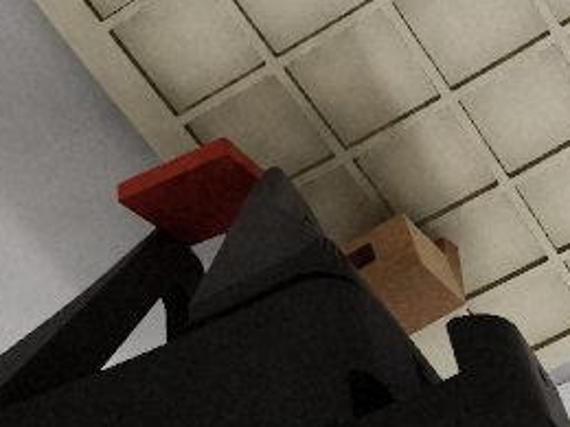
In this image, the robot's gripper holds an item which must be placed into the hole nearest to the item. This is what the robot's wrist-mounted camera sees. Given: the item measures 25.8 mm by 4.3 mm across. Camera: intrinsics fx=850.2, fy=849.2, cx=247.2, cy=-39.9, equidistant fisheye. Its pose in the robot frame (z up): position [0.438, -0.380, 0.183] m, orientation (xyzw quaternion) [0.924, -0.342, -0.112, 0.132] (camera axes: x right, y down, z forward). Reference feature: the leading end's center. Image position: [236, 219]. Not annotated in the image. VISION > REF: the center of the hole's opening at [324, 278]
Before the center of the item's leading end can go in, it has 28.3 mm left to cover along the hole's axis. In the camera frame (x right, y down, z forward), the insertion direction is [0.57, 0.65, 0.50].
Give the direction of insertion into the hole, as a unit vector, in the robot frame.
[-0.12, -0.94, -0.33]
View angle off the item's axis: 39°
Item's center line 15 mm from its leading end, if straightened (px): [194, 185]
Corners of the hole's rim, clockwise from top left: [275, 295], [370, 242], [376, 259], [279, 313]

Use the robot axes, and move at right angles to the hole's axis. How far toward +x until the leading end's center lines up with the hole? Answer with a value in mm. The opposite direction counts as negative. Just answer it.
+4.3

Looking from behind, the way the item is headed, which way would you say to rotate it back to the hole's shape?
Counterclockwise.

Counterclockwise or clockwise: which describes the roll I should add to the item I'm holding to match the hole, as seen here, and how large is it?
Counterclockwise, 7°.

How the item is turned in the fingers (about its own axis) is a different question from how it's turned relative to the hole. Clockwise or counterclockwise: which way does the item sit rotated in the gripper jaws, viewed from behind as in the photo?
Clockwise

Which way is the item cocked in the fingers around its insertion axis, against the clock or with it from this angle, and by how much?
With the clock, 6°
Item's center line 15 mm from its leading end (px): [199, 192]

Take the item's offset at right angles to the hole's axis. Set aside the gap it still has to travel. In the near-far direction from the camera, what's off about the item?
It's too far from the camera.
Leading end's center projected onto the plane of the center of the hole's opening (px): [306, 274]

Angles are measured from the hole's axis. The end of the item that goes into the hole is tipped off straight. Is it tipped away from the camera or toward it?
away
